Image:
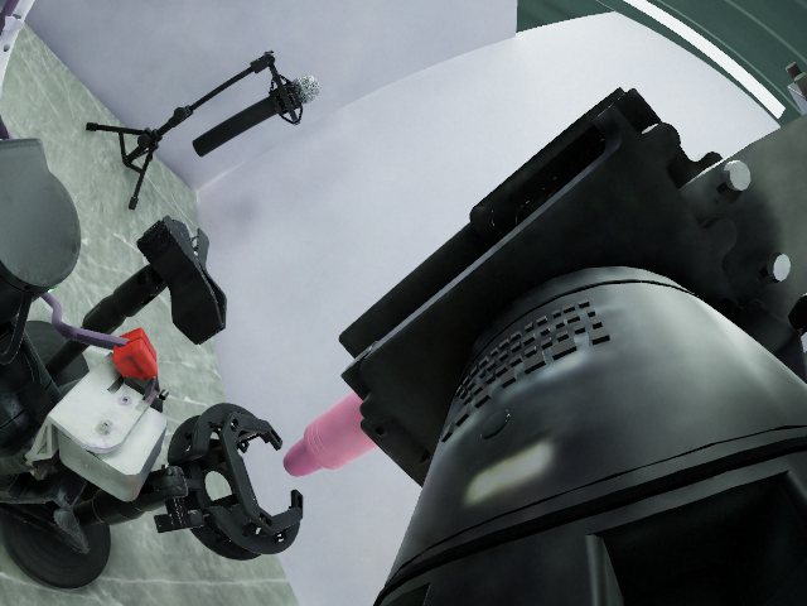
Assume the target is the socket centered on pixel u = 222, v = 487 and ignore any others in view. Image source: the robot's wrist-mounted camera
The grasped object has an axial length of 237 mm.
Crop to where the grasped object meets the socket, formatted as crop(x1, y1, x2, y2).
crop(160, 360, 380, 580)
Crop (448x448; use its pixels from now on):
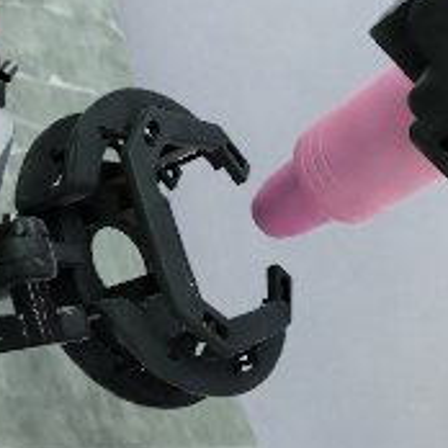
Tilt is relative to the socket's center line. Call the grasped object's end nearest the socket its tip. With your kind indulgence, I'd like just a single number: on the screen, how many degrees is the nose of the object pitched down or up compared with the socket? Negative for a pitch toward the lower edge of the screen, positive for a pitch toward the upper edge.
-6°
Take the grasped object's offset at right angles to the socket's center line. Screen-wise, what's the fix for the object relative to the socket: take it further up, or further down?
Take it further up on the screen.
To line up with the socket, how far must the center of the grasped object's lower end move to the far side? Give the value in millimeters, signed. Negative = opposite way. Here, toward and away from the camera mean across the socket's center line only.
-8.6
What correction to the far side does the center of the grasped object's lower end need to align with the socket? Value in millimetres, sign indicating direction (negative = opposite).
-8.6
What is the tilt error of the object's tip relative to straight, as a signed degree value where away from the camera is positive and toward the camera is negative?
+21°
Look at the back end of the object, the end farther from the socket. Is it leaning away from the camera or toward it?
Toward it
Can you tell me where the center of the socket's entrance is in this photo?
(126, 261)
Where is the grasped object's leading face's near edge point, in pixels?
(252, 223)
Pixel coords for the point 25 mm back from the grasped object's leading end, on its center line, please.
(315, 187)
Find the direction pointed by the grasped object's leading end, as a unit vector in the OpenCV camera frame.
[-0.72, 0.60, 0.35]
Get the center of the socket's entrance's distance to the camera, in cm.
27.1 cm
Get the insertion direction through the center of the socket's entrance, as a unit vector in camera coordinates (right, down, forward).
[-0.89, 0.46, 0.04]
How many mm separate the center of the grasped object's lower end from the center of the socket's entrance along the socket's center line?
57.4 mm
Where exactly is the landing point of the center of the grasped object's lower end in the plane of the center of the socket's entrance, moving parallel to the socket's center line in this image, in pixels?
(143, 261)
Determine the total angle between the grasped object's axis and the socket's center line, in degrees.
22
